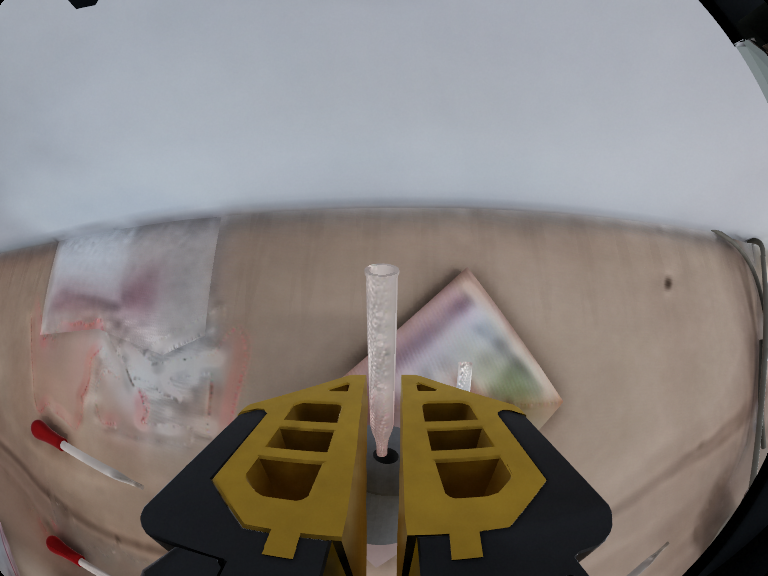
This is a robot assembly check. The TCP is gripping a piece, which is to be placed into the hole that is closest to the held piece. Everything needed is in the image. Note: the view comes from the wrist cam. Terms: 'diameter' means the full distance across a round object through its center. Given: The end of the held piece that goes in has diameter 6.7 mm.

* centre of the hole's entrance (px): (385, 455)
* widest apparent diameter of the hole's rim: 26 px
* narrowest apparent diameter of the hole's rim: 16 px
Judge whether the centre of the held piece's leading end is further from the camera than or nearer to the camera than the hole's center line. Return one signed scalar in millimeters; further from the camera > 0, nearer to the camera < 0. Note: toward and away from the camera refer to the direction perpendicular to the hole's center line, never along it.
-2
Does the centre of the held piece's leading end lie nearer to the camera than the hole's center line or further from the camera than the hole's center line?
nearer
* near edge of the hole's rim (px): (384, 463)
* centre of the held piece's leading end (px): (381, 452)
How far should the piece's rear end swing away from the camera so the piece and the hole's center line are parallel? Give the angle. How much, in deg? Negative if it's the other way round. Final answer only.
13.8
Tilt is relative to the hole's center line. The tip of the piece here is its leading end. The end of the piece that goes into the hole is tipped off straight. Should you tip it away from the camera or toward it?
toward
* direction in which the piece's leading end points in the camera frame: [0.00, 0.90, 0.43]
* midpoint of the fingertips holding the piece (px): (384, 385)
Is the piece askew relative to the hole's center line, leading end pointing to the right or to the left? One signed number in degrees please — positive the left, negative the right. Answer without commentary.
-5.0
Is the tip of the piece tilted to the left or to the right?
The tip is tilted to the right.
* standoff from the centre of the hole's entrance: 2 mm
